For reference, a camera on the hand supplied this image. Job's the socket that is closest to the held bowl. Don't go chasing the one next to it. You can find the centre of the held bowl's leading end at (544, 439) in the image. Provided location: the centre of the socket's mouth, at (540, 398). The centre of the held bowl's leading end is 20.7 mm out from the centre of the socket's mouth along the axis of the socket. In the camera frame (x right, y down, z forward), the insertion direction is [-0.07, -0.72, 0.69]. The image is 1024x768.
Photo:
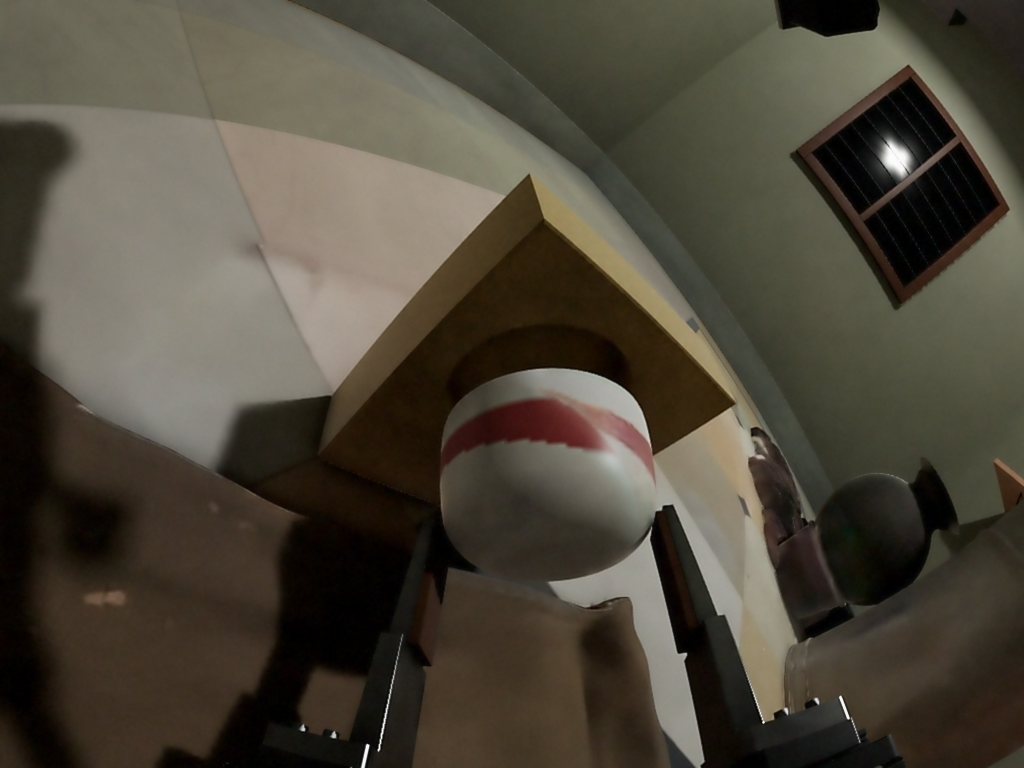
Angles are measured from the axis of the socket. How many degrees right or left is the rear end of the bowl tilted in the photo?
3° left.

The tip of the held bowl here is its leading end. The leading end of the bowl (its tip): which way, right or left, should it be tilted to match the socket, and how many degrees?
Left, 3°

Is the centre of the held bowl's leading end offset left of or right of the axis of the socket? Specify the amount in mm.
Left, 0.6 mm

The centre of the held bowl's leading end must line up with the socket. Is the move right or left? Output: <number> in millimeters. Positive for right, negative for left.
0.6

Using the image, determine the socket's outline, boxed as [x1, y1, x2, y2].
[445, 324, 631, 452]

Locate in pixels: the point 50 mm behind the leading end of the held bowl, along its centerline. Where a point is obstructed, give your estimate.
(553, 562)

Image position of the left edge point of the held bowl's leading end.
(447, 448)

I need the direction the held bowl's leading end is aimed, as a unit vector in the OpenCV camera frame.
[-0.01, -0.72, 0.69]

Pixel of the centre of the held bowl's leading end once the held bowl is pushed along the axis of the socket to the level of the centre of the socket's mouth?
(538, 399)
